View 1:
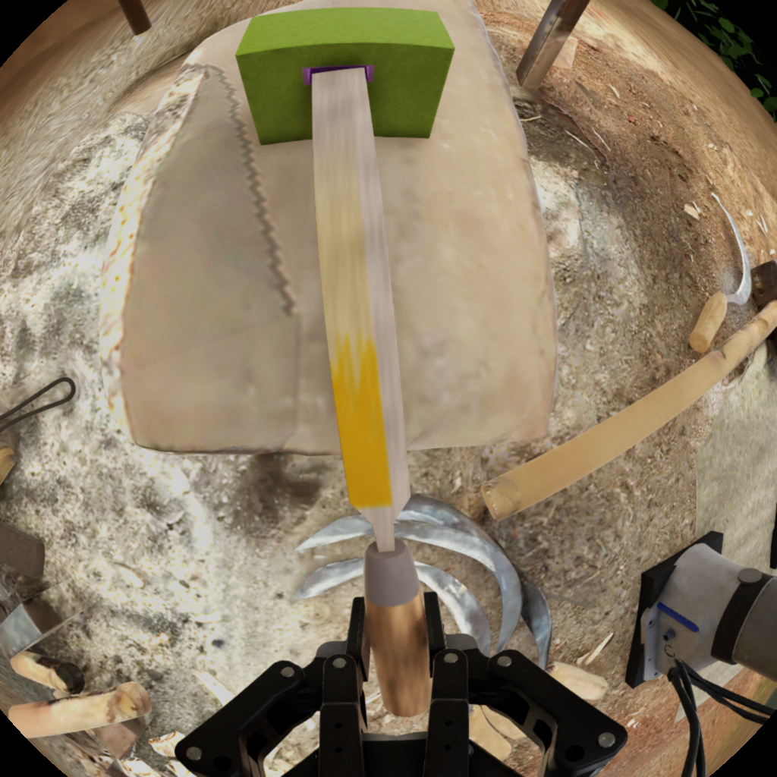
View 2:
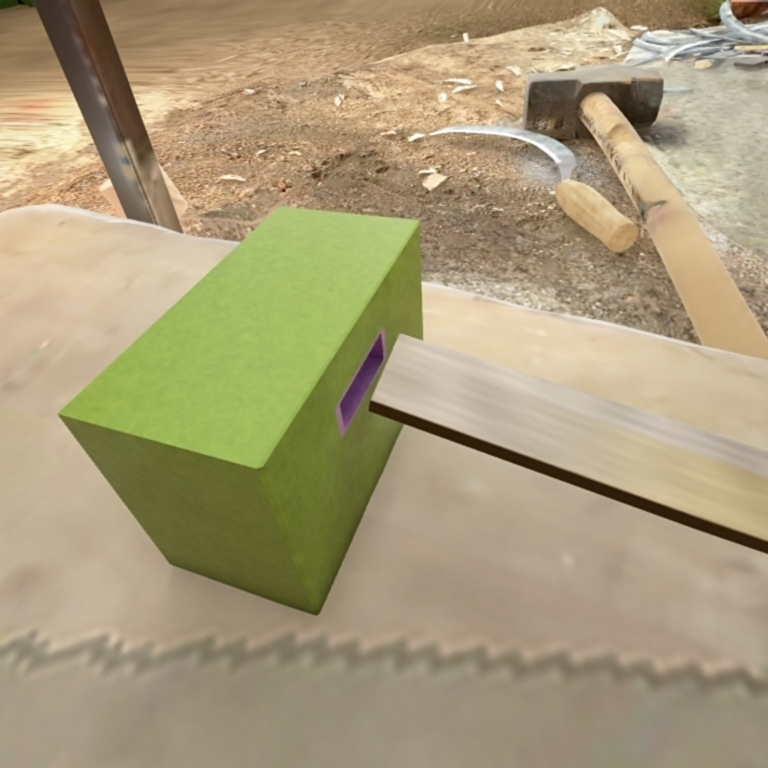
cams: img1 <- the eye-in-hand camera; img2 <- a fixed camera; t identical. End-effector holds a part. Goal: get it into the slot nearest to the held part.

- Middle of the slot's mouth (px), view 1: [338, 74]
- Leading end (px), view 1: [338, 73]
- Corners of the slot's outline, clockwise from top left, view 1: [307, 68], [369, 66], [368, 81], [308, 83]
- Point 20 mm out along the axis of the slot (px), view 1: [338, 99]
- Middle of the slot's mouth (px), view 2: [363, 379]
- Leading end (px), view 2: [384, 370]
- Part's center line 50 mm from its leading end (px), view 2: [599, 443]
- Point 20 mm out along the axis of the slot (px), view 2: [445, 395]
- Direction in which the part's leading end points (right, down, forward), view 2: [-0.94, -0.32, 0.10]
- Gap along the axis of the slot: 6 mm
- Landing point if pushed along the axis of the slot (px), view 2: [362, 366]
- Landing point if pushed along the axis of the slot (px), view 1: [338, 67]
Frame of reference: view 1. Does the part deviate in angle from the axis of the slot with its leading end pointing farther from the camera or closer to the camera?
Closer
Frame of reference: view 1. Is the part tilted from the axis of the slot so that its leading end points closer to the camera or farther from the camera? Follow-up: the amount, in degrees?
Closer, 13°
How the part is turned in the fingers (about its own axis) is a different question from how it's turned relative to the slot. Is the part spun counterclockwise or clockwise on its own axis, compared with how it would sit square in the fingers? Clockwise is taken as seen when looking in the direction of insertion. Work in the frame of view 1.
Clockwise
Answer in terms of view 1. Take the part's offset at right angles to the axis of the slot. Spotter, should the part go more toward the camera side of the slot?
No
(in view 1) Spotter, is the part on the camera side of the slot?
Yes
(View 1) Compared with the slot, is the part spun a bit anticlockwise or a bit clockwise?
anticlockwise
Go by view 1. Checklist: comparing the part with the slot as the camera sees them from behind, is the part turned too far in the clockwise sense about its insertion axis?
No
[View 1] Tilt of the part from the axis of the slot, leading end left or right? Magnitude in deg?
Left, 2°
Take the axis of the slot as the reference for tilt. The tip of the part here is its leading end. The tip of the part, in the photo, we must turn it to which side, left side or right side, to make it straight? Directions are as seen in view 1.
right
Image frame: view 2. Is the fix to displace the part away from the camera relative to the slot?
Yes
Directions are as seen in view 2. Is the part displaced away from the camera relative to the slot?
No
